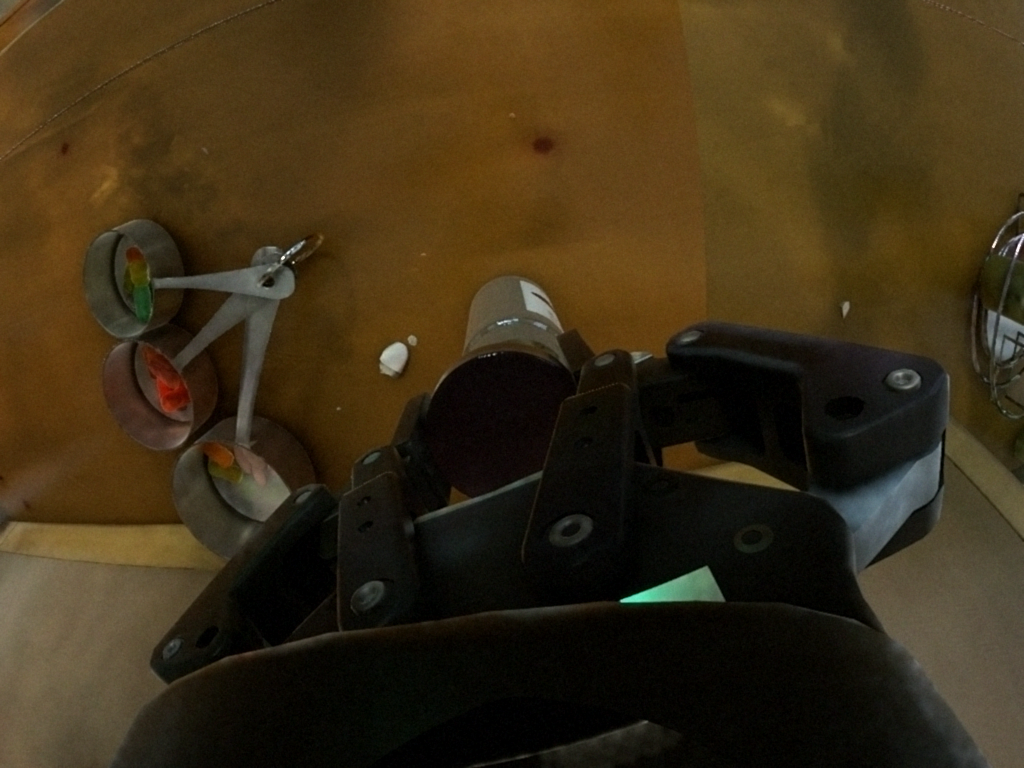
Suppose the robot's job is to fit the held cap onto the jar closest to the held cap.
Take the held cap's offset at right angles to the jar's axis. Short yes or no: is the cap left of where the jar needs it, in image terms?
Yes

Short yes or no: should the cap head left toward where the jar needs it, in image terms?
No

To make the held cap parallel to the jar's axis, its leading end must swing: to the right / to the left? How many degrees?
Left, 1 degree

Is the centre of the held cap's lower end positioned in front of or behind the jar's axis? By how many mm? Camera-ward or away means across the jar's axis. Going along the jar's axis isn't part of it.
In front, 4.0 mm

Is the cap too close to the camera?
Yes.

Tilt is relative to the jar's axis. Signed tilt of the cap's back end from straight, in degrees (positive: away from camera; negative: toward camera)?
-9°

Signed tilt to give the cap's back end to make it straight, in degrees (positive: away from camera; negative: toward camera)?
+9°

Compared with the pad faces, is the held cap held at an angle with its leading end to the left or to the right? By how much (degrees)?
0 degrees

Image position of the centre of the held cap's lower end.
[507, 418]

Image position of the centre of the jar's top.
[519, 386]

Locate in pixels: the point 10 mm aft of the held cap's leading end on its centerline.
[507, 431]

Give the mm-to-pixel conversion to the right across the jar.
2.9

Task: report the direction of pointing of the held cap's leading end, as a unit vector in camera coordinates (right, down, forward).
[-0.01, -0.27, 0.96]

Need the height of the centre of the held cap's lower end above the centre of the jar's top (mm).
29.9 mm
